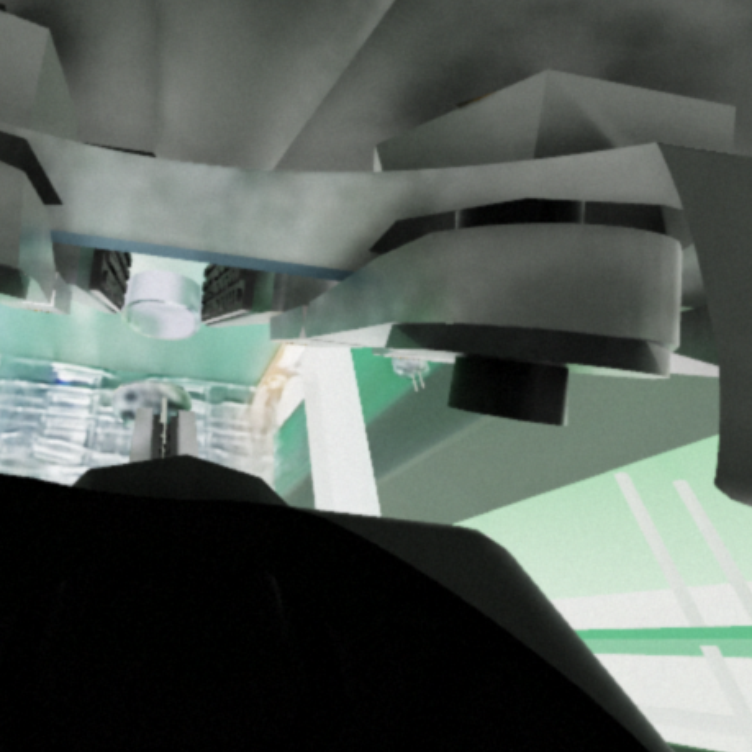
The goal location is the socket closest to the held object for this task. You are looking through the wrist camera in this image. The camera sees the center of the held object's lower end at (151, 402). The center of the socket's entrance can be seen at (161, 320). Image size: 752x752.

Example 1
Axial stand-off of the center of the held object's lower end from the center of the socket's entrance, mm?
28.8 mm

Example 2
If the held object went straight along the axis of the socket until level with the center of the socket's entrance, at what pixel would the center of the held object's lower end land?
(161, 323)

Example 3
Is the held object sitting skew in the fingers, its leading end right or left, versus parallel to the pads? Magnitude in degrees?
Unclear from this view: probably between 32° left and 25° right. I'd look again from closer, or from another side.

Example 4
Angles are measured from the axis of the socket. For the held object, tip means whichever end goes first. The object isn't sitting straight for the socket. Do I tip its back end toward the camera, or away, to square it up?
Away

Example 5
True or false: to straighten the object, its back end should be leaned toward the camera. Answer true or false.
false

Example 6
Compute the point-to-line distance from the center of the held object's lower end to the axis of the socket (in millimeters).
2.0 mm
